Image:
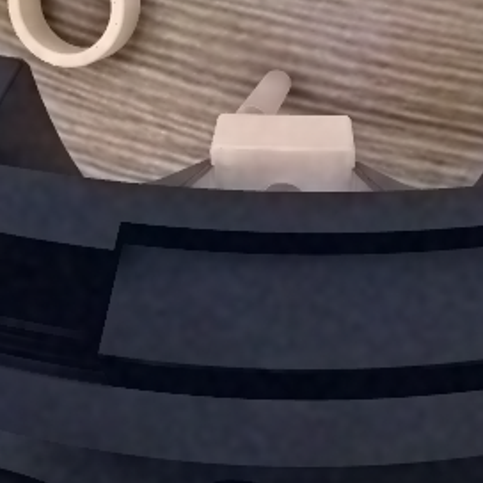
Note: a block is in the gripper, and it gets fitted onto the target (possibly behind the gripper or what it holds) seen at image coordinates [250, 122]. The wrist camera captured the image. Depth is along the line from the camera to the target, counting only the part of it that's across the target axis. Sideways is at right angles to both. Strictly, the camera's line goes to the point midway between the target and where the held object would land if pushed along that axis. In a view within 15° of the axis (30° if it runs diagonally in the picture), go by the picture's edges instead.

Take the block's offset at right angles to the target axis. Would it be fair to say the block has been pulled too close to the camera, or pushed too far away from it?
pushed
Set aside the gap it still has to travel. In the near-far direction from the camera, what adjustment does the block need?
Move it nearer the camera.
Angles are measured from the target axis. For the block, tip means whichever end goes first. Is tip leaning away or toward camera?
toward
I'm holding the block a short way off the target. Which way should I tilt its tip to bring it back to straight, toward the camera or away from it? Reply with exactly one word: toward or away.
away
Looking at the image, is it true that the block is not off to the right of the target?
No
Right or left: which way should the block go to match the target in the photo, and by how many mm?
Left, 11.9 mm
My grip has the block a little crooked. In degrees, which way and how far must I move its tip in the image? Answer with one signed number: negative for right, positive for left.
-11.1°
